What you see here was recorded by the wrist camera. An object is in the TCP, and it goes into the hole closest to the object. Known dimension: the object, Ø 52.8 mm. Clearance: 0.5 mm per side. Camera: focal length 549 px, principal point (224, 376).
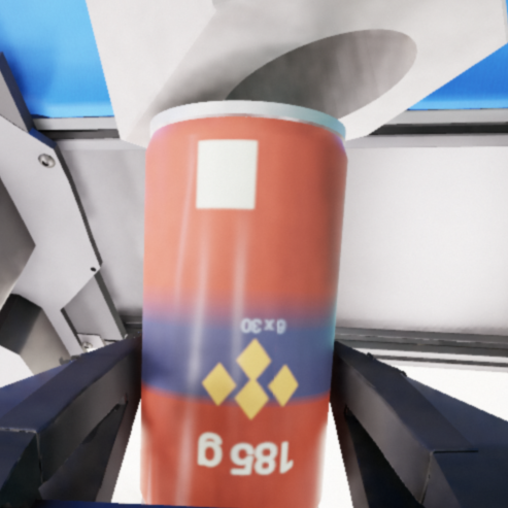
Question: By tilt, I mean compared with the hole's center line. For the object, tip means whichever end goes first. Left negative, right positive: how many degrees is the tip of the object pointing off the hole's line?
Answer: 17°
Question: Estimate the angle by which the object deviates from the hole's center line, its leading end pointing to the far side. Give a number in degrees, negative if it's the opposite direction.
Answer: -4
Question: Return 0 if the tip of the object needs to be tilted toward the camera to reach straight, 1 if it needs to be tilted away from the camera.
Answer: 1
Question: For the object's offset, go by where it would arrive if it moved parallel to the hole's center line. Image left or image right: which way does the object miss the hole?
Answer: Image left
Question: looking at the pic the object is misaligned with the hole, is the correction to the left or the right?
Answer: to the right
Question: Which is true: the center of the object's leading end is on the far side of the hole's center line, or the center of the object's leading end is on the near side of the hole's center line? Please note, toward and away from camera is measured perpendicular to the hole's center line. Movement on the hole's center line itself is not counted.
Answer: near side
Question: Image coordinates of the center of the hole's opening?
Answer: (314, 92)
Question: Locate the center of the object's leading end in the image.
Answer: (247, 132)
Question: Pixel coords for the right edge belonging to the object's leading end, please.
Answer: (346, 131)
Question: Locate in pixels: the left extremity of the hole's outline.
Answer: (220, 124)
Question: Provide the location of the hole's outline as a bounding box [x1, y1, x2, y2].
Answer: [219, 29, 416, 137]
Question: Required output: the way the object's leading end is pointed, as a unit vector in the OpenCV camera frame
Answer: [0.04, -0.98, -0.17]
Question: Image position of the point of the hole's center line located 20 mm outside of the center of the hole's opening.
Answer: (332, 164)
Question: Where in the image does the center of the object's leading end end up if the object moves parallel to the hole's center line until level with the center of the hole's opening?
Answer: (240, 101)
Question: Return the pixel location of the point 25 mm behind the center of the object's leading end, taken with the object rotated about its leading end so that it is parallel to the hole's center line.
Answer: (270, 225)
